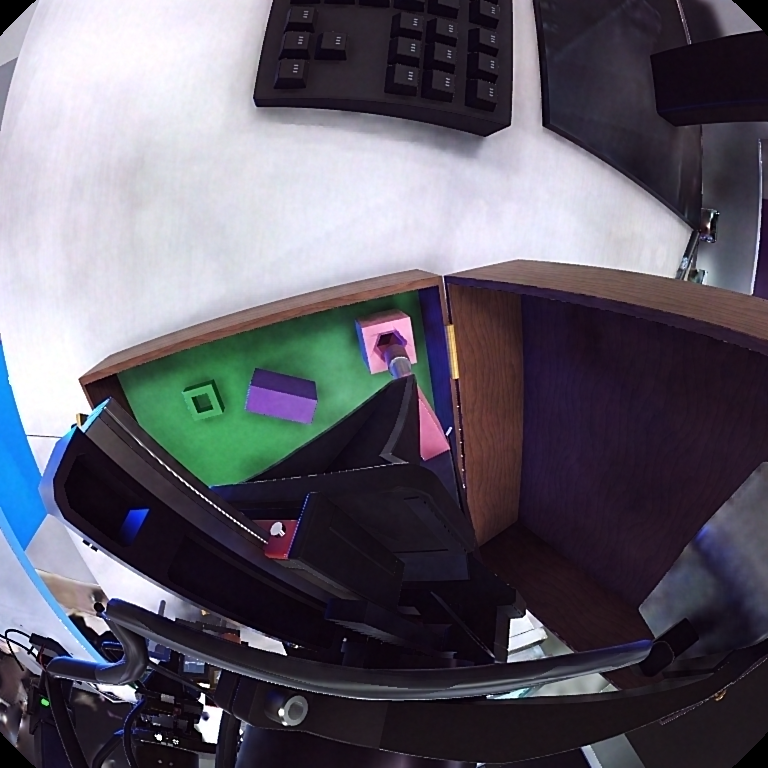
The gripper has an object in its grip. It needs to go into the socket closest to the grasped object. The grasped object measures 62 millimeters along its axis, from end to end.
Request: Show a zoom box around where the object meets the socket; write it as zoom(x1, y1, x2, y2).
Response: zoom(340, 300, 440, 400)
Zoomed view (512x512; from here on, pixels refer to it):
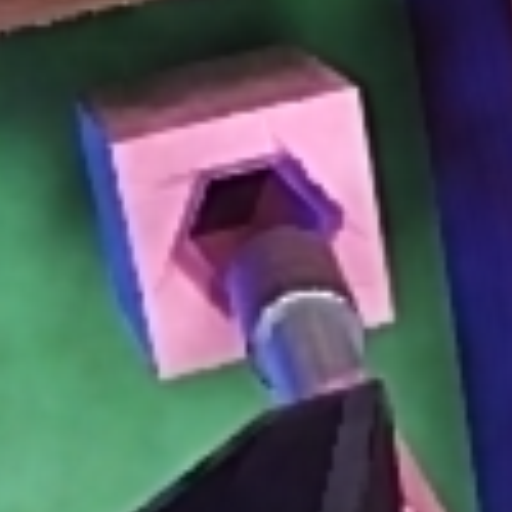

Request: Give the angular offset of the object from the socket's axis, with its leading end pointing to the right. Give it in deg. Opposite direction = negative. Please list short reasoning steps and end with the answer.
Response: Leading end at (283, 275)
20 mm back along its center line: (320, 379)
If it were straight, that would be at (338, 342)
The difference has a component of 16.9 px to the left
At about 10.63 px/mm, that's 16.9 / 10.63 = 1.6 mm
Its tail end leans asin(1.6 / 20) = 5° that way, so its leading end points to the right
Final answer: 5

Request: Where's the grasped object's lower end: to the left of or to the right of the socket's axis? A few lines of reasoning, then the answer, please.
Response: Leading end at (283, 275), socket at (256, 235)
Gap along the axis ≈ 5.4 mm
Pushed straight in, it lands at (270, 260)
Its miss has a component of 13.7 px to the right
Scale that way ≈ 9.47 px/mm
Offset = 13.7 / 9.47 = 1.4 mm
Final answer: right

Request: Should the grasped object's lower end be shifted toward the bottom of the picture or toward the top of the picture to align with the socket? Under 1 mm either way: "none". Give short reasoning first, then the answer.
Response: Leading end at (283, 275), socket at (256, 235)
Gap along the axis ≈ 5.4 mm
Pushed straight in, it lands at (270, 260)
Its miss has a component of 25.4 px toward the bottom of the picture
Scale that way ≈ 9.29 px/mm
Offset = 25.4 / 9.29 = 2.7 mm
Final answer: up

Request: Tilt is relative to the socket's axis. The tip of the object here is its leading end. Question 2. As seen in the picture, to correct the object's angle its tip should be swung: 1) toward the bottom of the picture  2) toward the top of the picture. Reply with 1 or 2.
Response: 1

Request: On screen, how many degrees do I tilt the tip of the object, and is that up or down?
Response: 10°, down
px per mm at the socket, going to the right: 9.5
